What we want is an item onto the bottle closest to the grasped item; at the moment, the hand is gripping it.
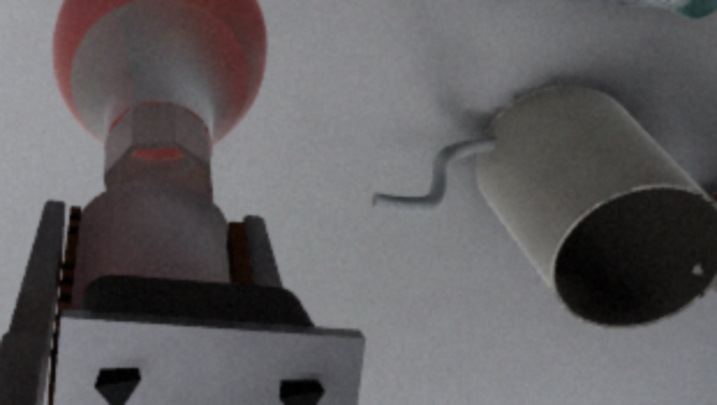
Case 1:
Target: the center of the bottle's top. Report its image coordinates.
[158, 189]

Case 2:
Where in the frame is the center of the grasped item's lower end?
[151, 241]

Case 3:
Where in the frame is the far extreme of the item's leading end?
[151, 297]

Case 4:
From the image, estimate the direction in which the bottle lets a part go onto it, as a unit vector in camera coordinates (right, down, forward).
[-0.01, -0.44, 0.90]

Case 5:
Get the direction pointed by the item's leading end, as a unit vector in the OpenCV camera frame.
[-0.01, -0.56, 0.83]

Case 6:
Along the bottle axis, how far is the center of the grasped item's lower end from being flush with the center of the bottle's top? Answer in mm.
15 mm

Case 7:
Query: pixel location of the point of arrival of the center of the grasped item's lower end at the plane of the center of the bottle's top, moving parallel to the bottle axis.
[151, 200]

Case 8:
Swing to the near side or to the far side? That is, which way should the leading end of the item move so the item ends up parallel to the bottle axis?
Far side

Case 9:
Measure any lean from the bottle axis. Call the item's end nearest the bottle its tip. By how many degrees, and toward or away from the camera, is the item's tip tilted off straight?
8 degrees, toward the camera.

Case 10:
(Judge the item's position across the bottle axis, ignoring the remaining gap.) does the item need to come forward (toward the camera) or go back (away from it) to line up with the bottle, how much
forward, 3 mm

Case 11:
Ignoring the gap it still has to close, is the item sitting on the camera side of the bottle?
No

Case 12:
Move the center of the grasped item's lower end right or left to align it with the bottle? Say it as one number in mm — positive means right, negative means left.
2

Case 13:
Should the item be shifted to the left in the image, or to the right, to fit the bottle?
It should be shifted to the right.

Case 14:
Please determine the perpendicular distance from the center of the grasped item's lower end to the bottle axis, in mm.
3
